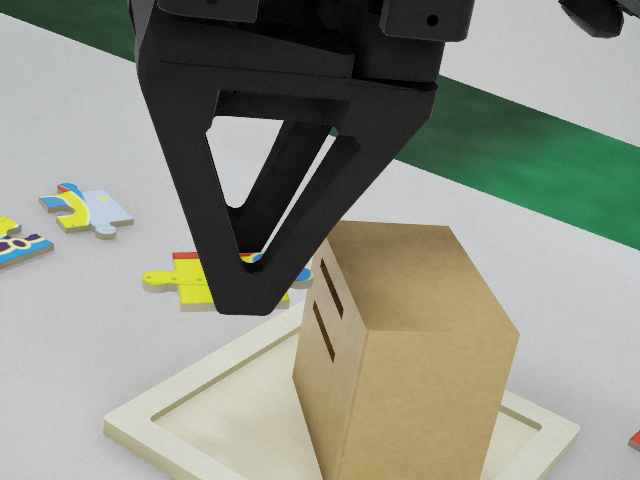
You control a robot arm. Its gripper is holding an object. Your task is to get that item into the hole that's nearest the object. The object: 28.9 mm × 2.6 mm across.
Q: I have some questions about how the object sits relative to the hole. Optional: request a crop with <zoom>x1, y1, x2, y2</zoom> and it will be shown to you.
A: <zoom>60, 130, 370, 440</zoom>
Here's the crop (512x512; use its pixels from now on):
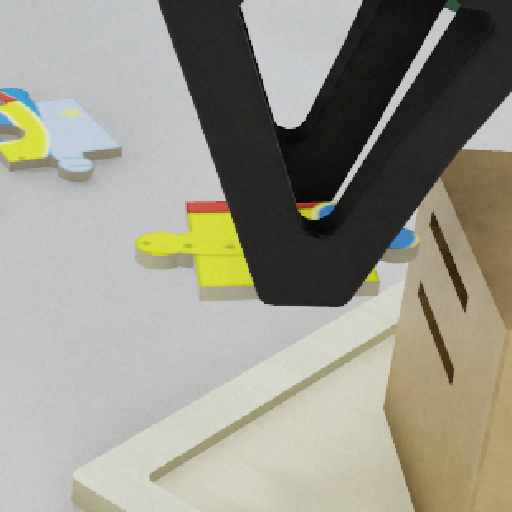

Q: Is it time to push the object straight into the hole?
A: Not yet. Tilt the object's rear end 3.6° toward the top of the picture and 2.2° to the near side, pivoting on its leading end. Shift the object 2.4 mm toward the bottom of the picture and 1.2 mm to the far side. Then push it straight in.

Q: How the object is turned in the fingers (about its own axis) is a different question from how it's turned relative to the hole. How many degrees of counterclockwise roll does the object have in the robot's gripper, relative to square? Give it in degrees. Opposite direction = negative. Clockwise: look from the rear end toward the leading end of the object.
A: 0.9

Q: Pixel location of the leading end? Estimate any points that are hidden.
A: [418, 244]

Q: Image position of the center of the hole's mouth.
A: [448, 259]

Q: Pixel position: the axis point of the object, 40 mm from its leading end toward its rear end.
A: [180, 250]

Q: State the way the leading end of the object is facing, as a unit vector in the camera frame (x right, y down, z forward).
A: [0.98, -0.02, 0.21]

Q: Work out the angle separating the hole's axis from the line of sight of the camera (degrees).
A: 75.1°

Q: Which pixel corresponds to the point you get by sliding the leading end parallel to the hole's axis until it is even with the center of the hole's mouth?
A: [450, 245]
